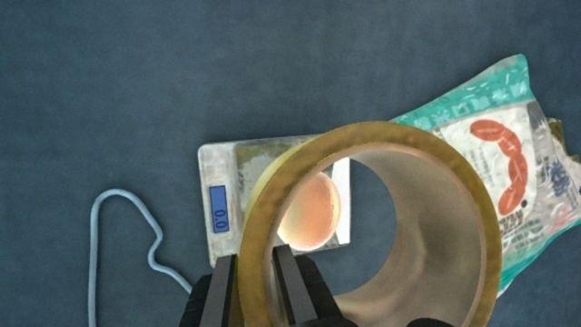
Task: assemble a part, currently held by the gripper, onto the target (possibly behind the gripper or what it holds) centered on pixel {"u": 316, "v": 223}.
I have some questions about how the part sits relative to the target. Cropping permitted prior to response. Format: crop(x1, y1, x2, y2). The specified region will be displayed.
crop(200, 47, 480, 327)
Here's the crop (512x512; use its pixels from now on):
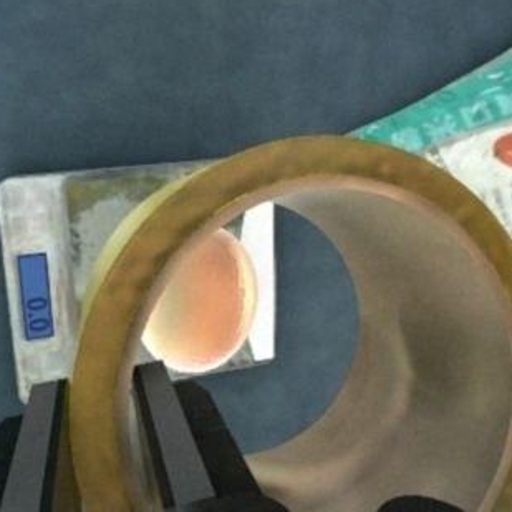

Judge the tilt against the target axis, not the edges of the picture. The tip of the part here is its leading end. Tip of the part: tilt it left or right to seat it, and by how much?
Left by 2°

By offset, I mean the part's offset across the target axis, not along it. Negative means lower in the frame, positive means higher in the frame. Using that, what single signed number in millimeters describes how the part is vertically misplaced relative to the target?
+4.9 mm

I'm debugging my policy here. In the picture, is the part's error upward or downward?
Upward

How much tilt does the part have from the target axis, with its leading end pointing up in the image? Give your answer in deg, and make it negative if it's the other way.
-9
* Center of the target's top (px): (212, 323)
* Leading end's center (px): (243, 326)
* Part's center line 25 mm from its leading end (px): (277, 352)
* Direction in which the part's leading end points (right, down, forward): [-0.17, 0.01, 0.99]
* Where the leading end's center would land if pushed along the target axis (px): (227, 309)
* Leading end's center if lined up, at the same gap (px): (227, 342)
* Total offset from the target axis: 7.2 mm
